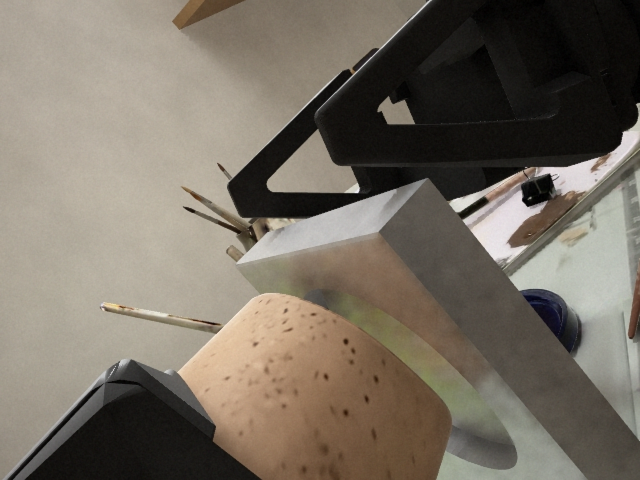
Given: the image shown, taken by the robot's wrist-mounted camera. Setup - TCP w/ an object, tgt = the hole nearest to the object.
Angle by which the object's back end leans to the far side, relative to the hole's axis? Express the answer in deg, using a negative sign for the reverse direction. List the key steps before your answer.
If it were straight, the object would be seen about 75° from end-on
It's seen about 74° from end-on
Its back end leans 75 - 74 = 1° to the near side, so its leading end points to the far side
=> -1
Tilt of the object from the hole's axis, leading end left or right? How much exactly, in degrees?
8 degrees left
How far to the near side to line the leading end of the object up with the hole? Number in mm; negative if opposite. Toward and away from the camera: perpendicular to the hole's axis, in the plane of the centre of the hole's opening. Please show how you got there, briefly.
Leading end at [347, 362], hole at [399, 380]
Gap along the axis ≈ 7.1 mm
Pushed straight in, it lands at [360, 346]
Its miss has a component of 0.4 px to the near side
Scale that way ≈ 0.86 px/mm
Offset = 0.4 / 0.86 = 0.5 mm
=> -0.5
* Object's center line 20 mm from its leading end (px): [315, 413]
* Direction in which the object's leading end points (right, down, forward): [0.53, -0.74, 0.41]
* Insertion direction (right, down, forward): [0.65, -0.67, 0.37]
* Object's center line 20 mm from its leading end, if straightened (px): [308, 407]
